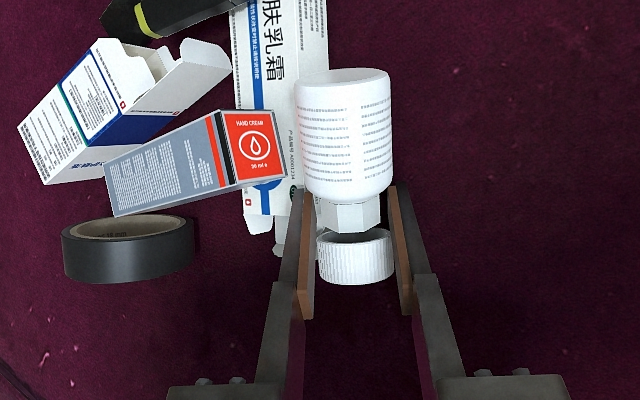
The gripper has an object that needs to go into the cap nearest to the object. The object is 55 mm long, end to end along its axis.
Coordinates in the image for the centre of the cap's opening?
(354,234)
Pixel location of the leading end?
(351,218)
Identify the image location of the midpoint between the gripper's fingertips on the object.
(350,202)
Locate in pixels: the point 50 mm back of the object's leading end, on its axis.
(341,91)
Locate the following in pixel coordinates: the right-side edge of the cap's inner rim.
(387,232)
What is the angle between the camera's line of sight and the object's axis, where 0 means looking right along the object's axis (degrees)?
62.3 degrees
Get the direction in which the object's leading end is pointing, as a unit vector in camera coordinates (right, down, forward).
[0.10, 0.90, 0.42]
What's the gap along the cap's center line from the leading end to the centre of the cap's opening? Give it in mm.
5.7 mm
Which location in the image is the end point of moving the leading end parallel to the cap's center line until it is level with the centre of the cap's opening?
(352,232)
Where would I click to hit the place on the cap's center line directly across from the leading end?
(352,220)
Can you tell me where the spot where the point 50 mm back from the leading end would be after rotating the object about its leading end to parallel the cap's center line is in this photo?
(341,89)
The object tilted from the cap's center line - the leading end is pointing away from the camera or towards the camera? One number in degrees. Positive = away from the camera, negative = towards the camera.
17.1
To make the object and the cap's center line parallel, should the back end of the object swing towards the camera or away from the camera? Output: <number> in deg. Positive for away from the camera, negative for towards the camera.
17.1
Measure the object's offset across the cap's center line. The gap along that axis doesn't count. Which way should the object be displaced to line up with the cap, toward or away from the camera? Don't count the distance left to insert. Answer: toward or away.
toward
